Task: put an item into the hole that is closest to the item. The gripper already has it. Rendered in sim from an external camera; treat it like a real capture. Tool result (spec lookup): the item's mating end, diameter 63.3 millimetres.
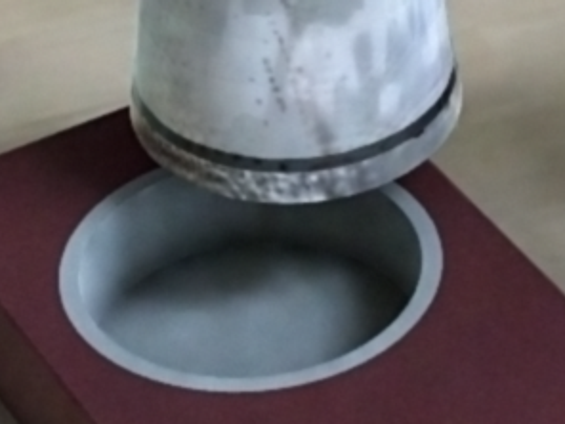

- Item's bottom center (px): (295,100)
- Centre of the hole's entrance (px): (250,264)
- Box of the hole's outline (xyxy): [79, 160, 422, 377]
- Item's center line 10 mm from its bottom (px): (293,58)
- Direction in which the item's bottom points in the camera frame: [0.06, 0.72, 0.69]
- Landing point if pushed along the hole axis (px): (299,155)
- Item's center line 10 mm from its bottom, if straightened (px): (293,57)

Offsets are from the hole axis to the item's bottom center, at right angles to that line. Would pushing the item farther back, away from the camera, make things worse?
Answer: Yes

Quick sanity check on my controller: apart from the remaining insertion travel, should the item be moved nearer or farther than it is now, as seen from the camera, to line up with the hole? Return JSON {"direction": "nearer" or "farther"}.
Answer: {"direction": "nearer"}

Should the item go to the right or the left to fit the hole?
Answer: It should go to the left.

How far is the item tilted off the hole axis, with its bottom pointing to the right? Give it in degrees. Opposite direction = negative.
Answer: -0.5

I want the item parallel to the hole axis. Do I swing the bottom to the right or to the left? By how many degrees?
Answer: 0.5° right
